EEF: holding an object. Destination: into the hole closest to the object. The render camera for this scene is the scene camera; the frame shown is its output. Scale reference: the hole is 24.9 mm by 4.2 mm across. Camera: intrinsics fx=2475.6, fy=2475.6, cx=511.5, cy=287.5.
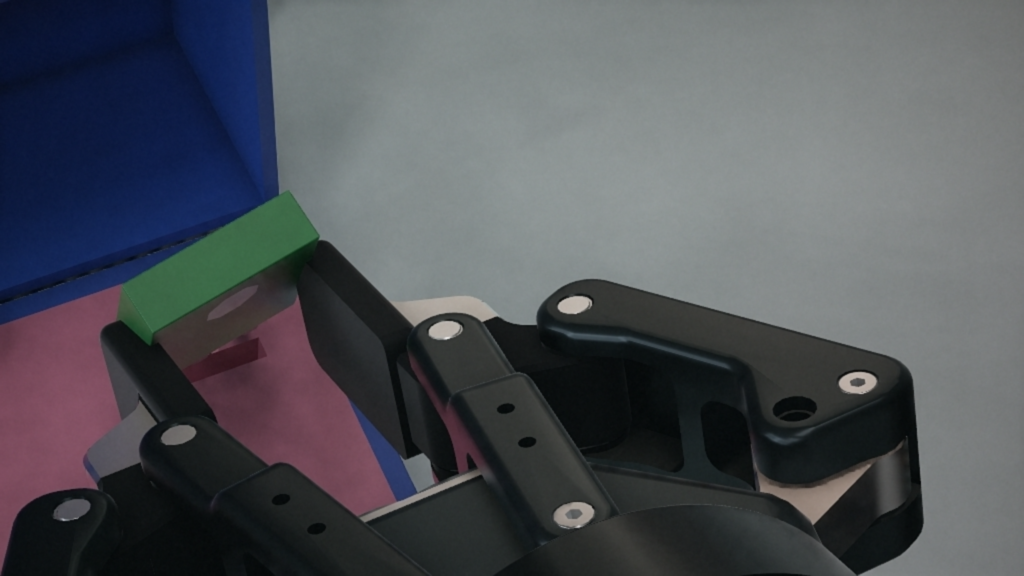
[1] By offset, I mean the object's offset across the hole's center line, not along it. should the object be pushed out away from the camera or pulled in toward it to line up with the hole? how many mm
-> pulled in toward the camera, 1.7 mm
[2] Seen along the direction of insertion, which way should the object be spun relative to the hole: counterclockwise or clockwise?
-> It should be spun clockwise.
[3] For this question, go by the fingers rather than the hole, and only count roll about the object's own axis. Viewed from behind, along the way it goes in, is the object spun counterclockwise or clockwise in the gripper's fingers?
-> counterclockwise
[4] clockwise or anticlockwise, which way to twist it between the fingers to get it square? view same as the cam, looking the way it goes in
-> clockwise
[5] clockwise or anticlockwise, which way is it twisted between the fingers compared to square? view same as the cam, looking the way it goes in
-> anticlockwise
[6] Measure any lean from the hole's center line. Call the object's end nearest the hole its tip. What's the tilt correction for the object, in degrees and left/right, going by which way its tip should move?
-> 4.6° right
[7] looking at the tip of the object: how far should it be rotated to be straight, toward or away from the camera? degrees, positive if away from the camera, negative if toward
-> -11.5°
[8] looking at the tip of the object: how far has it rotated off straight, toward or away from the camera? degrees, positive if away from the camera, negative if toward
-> +11.5°
